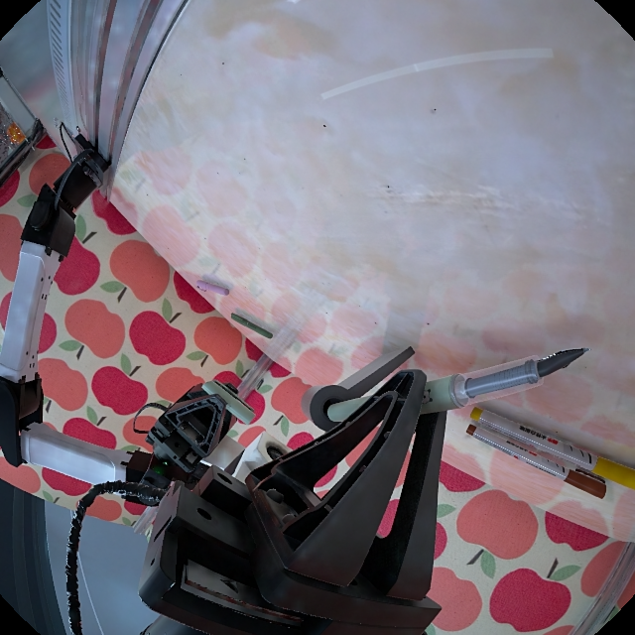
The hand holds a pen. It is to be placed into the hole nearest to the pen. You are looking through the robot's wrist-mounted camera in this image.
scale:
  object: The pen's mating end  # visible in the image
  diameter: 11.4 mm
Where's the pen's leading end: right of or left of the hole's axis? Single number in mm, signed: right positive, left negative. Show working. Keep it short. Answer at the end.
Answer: Leading end at (334, 412), hole at (333, 408)
Gap along the axis ≈ 2.7 mm
Pushed straight in, it lands at (333, 412)
Its miss has a component of 0.8 px left
Scale that way ≈ 1.77 px/mm
Offset = 0.8 / 1.77 = 0.5 mm
Answer: -0.5

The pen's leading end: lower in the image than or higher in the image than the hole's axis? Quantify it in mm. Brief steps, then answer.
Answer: Leading end at (334, 412), hole at (333, 408)
Gap along the axis ≈ 2.7 mm
Pushed straight in, it lands at (333, 412)
Its miss has a component of 3.6 px down in the image
Scale that way ≈ 1.77 px/mm
Offset = 3.6 / 1.77 = 2.0 mm
Answer: Lower, 2.0 mm

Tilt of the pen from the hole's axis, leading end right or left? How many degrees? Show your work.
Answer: Leading end at (334, 412)
50 mm back along its center line: (399, 403)
If it were straight, that would be at (360, 423)
The difference has a component of 41.9 px right
At about 2.37 px/mm, that's 41.9 / 2.37 = 17.7 mm
Its tail end leans asin(17.7 / 50) = 21° that way, so its leading end points left
Answer: Left, 21°

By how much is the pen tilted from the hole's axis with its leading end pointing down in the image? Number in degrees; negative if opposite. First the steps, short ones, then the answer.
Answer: Leading end at (334, 412)
50 mm back along its center line: (399, 403)
If it were straight, that would be at (360, 423)
The difference has a component of 17.5 px up in the image
At about 2.49 px/mm, that's 17.5 / 2.49 = 7.0 mm
Its tail end leans asin(7.0 / 50) = 8° that way, so its leading end points down in the image
Answer: 8
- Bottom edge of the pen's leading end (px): (334, 421)
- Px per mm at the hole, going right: 1.8
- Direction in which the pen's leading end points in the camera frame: [-0.49, 0.34, 0.80]
